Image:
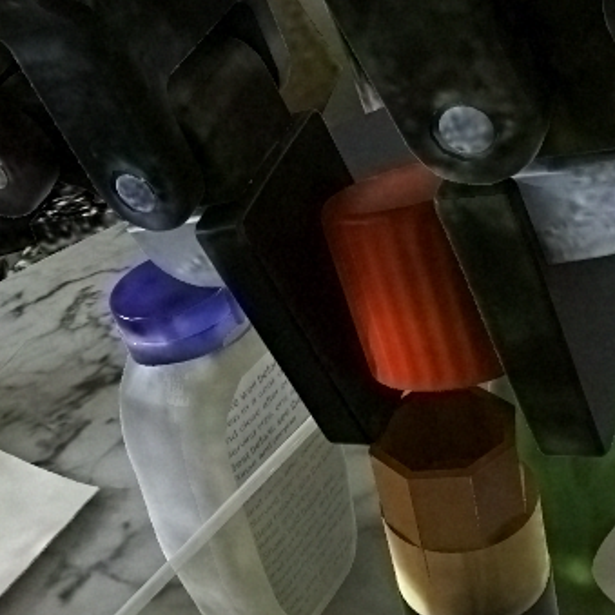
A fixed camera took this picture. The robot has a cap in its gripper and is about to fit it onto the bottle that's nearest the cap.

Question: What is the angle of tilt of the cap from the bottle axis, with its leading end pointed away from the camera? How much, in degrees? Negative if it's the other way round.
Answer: -13
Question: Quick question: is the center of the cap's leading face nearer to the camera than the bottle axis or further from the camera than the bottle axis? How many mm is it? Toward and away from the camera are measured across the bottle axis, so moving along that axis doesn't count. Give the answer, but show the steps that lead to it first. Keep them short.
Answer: Leading end at [462, 348], bottle at [442, 428]
Gap along the axis ≈ 9.3 mm
Pushed straight on, it lands at [472, 409]
Its miss has a component of 14.3 px further from the camera
Scale that way ≈ 5.08 px/mm
Offset = 14.3 / 5.08 = 2.8 mm
Final answer: Further, 2.8 mm
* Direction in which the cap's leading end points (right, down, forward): [0.29, 0.90, 0.32]
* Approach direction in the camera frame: [0.24, 0.81, 0.53]
